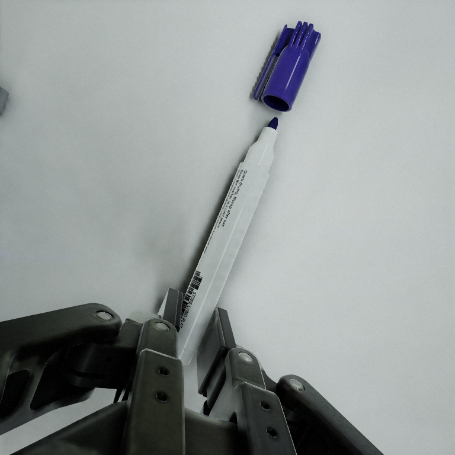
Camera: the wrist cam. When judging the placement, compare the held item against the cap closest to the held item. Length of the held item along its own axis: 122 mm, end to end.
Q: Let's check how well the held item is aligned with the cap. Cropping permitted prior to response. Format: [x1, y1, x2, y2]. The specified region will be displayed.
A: [230, 80, 330, 180]
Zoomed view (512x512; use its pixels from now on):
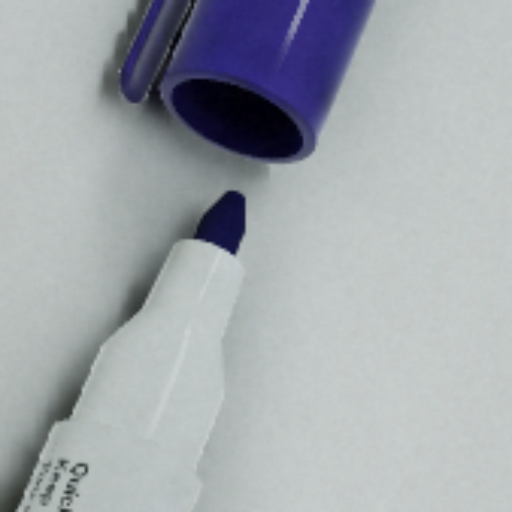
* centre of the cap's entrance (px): [236, 119]
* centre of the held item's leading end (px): [237, 191]
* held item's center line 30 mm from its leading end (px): [120, 473]
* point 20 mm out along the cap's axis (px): [153, 314]
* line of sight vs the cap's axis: 66.1 degrees
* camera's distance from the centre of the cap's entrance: 17.2 cm
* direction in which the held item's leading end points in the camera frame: [0.38, -0.92, 0.13]
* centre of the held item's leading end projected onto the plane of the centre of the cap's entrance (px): [256, 146]
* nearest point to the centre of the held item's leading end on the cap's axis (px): [217, 165]
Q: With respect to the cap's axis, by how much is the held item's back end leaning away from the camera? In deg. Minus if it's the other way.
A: -5.0
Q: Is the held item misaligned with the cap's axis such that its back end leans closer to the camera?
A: yes
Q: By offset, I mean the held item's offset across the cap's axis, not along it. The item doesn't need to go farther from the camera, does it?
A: No, it doesn't.
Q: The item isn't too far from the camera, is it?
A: Yes, it is.
